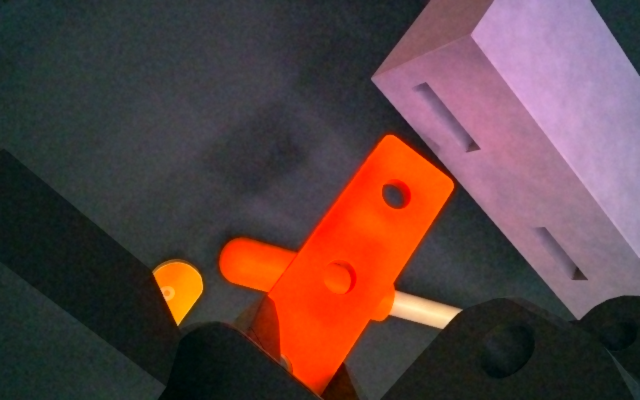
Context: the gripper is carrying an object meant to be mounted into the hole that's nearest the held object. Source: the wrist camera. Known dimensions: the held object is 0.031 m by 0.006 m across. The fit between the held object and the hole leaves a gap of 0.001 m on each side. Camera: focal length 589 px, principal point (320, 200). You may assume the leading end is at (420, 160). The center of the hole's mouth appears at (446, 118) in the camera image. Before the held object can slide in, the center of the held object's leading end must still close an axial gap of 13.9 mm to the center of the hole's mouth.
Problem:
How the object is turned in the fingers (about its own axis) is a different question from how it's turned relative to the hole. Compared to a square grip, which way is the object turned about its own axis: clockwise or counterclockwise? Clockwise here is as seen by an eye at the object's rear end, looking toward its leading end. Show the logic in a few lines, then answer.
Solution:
Across its leading end, its midline runs from (388, 135) to (451, 185)
Square in the fingers, that would run from (394, 131) to (444, 187)
So it's rolled about 18° counterclockwise
So: Counterclockwise

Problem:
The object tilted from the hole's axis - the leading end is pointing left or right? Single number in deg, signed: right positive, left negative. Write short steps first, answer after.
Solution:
Leading end at (420, 160)
50 mm back along its center line: (345, 267)
If it were straight, that would be at (349, 268)
The difference has a component of 3.3 px left
At about 3.07 px/mm, that's 3.3 / 3.07 = 1.1 mm
Its rear end leans asin(1.1 / 50) = 1° that way, so its leading end points right
So: 1

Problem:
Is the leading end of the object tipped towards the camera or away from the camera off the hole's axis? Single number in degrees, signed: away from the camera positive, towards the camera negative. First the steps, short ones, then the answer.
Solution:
If it were straight, the object would be seen about 57° from end-on
It's seen about 58° from end-on
Its rear end leans 58 - 57 = 1° away from the camera, so its leading end points towards the camera
So: -1

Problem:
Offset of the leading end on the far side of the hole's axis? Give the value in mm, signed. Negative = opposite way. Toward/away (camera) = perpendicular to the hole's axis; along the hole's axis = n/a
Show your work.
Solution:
Leading end at (420, 160), hole at (446, 118)
Gap along the axis ≈ 13.9 mm
Pushed straight in, it lands at (437, 133)
Its miss has a component of 17.1 px away from the camera
Scale that way ≈ 1.68 px/mm
Offset = 17.1 / 1.68 = 10.2 mm
So: 10.2

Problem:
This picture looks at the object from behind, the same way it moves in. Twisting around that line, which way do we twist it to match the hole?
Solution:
Clockwise.

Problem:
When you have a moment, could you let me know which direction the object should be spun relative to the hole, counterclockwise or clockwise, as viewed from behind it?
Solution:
Clockwise
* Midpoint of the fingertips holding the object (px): (289, 337)
